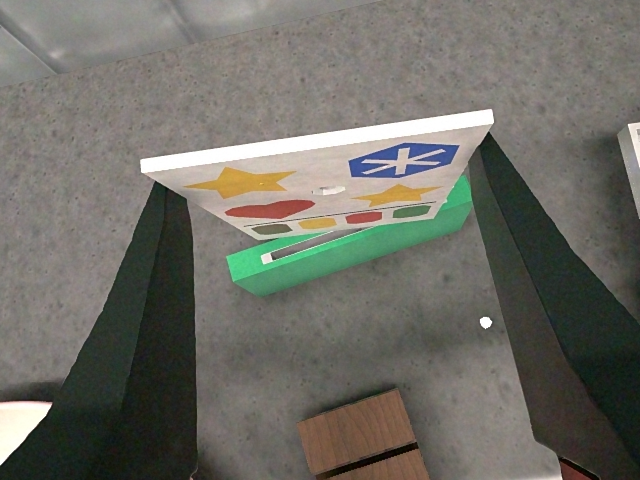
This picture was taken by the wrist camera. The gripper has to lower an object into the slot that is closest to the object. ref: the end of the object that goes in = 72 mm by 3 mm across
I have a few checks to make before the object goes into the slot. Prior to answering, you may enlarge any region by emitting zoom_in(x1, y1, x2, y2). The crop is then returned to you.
zoom_in(150, 0, 510, 360)
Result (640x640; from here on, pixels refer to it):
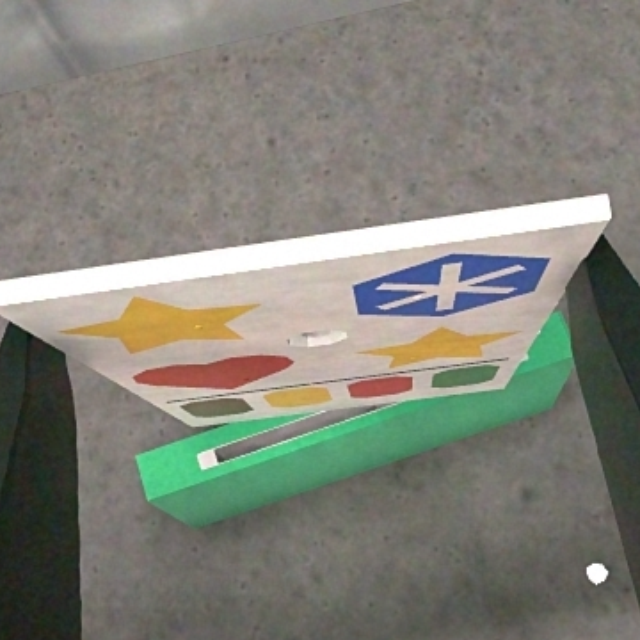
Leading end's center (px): [345, 402]
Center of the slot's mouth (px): [361, 407]
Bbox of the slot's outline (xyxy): [213, 349, 511, 463]
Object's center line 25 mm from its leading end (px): [336, 381]
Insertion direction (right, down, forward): [0.13, 0.25, 0.96]
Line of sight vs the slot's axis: 16°
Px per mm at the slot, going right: 4.3
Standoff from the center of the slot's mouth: 7.0 mm
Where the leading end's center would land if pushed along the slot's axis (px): [347, 410]
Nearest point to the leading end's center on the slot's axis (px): [359, 398]
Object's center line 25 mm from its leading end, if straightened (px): [335, 367]
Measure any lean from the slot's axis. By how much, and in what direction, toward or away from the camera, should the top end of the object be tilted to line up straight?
7° away from the camera
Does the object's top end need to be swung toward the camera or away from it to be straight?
The top end needs to be swung away from the camera.
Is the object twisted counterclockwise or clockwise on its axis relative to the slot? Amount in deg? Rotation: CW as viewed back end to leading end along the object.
12° clockwise
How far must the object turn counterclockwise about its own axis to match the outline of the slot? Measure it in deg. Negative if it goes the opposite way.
12
